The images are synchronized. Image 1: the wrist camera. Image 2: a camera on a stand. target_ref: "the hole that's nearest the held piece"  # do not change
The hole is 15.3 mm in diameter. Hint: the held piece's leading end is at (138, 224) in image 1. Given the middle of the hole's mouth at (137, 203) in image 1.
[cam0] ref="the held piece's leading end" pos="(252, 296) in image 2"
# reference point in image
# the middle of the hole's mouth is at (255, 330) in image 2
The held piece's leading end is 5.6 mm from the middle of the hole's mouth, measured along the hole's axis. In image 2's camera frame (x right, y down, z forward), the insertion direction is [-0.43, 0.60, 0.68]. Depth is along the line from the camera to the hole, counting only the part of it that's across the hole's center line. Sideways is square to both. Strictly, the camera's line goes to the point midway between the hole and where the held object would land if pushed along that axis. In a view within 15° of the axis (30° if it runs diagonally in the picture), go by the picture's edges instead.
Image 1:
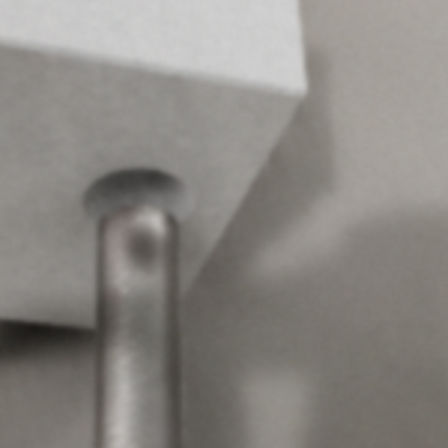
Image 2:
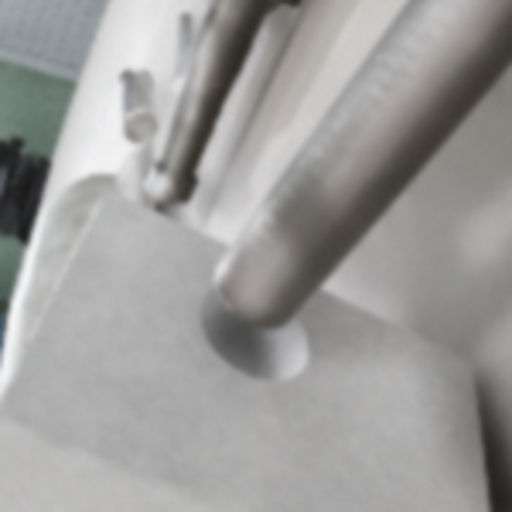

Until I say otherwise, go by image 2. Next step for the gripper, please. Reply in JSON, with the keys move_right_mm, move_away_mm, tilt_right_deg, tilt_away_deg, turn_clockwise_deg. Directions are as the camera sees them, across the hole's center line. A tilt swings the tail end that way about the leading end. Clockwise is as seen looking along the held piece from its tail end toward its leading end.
{"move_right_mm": 2.8, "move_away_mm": 1.7, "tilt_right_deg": -2, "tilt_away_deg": -1, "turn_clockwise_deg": 0}
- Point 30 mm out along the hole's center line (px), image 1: (138, 403)
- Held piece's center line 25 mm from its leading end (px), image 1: (139, 401)
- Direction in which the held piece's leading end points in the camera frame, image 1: [0.00, -0.93, 0.36]
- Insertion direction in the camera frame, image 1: [0.00, -0.91, 0.40]
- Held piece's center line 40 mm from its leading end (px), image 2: (469, 19)
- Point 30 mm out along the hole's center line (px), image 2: (390, 150)
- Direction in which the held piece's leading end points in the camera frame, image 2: [-0.47, 0.59, 0.66]
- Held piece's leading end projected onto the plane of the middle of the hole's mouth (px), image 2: (232, 324)
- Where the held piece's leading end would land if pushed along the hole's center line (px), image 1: (138, 189)
